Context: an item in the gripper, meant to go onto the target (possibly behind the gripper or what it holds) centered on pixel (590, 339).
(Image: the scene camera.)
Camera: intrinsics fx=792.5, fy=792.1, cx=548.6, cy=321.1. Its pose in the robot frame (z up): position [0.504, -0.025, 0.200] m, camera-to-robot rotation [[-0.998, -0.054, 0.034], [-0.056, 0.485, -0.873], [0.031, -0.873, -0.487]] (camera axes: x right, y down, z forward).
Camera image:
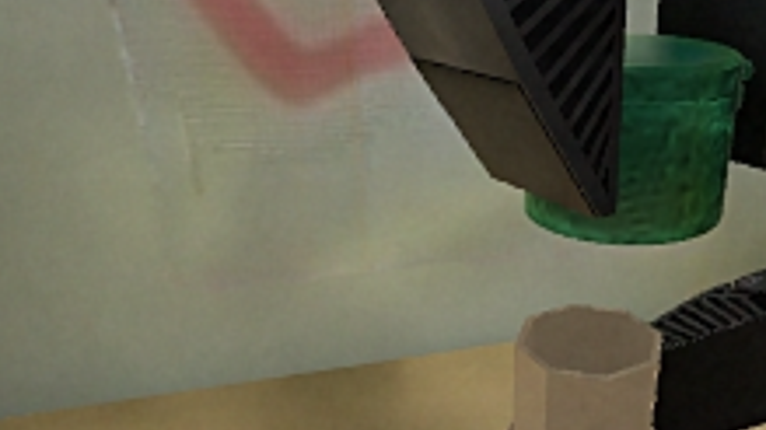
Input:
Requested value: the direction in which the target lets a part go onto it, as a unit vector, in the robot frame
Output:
[0.00, 0.00, -1.00]
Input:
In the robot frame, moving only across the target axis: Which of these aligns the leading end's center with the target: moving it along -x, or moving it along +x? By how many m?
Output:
+x, 0.0039 m
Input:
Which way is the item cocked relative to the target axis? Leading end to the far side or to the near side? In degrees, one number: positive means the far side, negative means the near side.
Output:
-1.1
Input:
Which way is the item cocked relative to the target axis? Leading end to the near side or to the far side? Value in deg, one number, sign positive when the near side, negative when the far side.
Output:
+1.1
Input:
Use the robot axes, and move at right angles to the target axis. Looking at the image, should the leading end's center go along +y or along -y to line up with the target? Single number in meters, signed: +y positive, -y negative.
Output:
+0.0004
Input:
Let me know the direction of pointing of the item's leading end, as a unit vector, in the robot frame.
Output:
[-0.02, 0.02, -1.00]
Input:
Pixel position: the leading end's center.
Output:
(621, 209)
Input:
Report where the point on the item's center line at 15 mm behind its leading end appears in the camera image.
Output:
(627, 120)
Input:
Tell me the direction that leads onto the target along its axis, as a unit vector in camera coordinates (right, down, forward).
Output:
[-0.03, 0.87, 0.49]
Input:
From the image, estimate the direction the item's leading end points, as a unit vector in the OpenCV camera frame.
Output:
[-0.02, 0.88, 0.47]
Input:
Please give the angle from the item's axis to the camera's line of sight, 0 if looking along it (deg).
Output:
70.3 deg
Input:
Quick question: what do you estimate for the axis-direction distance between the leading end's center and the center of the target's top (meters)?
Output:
0.0255 m
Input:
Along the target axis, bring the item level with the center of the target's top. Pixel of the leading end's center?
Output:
(611, 339)
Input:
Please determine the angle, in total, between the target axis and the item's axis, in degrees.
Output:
1.5 deg
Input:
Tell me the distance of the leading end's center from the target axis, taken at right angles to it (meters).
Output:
0.0039 m
